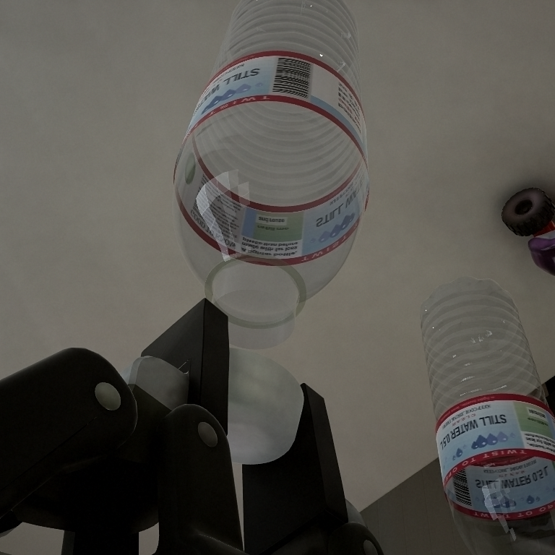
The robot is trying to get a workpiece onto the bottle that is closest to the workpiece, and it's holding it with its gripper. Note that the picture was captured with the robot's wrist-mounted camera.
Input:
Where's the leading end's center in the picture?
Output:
[241, 388]
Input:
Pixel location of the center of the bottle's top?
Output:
[252, 320]
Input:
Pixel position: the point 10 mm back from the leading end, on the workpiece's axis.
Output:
[230, 425]
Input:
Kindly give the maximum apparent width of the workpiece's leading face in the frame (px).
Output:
127 px
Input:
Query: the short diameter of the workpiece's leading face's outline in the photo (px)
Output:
73 px
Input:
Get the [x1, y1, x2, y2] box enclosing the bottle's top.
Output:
[209, 289, 294, 349]
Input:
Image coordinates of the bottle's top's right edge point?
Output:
[295, 326]
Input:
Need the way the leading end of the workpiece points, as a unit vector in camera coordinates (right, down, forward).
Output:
[0.19, -0.68, 0.71]
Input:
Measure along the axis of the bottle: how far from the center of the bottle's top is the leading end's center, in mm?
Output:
25 mm
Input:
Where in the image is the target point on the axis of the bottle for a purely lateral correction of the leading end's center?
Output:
[241, 399]
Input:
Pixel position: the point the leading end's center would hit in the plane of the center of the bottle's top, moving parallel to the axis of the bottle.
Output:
[252, 309]
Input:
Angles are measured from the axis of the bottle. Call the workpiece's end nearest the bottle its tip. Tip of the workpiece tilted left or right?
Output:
Right
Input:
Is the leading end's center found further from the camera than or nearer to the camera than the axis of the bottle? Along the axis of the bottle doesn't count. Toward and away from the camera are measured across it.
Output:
nearer
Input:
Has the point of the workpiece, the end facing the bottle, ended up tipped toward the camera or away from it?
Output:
Toward the camera
